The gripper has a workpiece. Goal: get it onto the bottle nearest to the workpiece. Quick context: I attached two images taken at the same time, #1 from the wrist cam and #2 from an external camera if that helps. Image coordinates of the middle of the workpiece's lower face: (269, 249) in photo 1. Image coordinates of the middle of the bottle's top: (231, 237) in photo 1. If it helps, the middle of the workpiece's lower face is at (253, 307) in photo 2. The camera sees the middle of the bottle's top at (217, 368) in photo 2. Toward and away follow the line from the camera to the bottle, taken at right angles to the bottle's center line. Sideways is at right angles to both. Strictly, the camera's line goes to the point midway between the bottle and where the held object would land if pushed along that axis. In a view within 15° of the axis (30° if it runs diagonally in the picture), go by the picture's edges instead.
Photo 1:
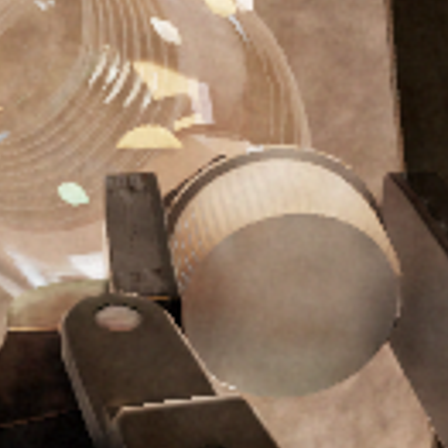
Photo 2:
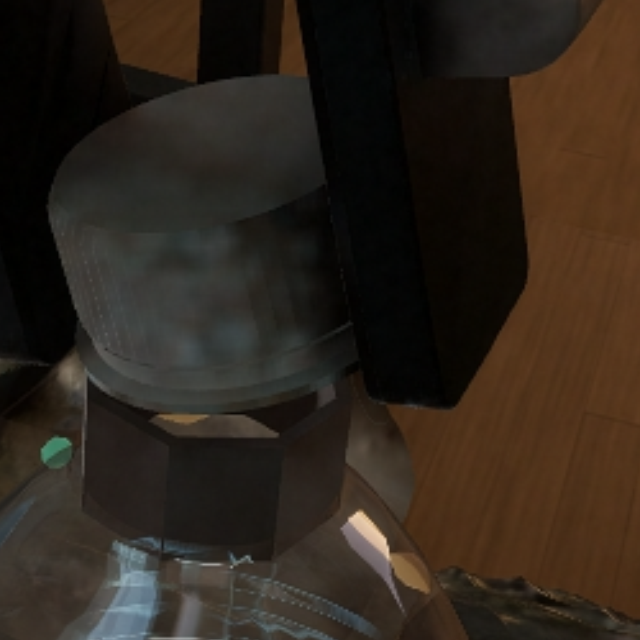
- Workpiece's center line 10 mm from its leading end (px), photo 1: (282, 286)
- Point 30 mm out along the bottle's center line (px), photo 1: (329, 318)
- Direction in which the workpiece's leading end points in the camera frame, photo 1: [0.00, -0.48, 0.88]
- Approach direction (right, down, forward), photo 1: [-0.25, -0.33, 0.91]
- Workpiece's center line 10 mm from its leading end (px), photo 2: (227, 206)
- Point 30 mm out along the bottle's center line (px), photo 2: (244, 53)
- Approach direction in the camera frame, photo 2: [-0.10, 0.91, 0.41]
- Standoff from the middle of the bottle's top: 7.0 mm
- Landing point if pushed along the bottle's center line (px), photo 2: (246, 375)
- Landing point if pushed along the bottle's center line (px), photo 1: (249, 232)
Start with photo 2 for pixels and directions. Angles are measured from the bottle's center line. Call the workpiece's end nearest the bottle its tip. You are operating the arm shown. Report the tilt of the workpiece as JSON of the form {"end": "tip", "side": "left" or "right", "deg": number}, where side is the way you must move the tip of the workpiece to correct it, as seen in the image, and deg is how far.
{"end": "tip", "side": "left", "deg": 17}
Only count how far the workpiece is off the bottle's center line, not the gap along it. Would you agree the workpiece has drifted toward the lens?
Yes
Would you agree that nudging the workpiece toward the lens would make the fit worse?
Yes
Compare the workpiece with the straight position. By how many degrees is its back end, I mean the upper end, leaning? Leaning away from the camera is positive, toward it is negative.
-2°
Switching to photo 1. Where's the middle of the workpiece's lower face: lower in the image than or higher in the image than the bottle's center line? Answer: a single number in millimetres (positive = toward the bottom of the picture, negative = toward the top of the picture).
-2.1
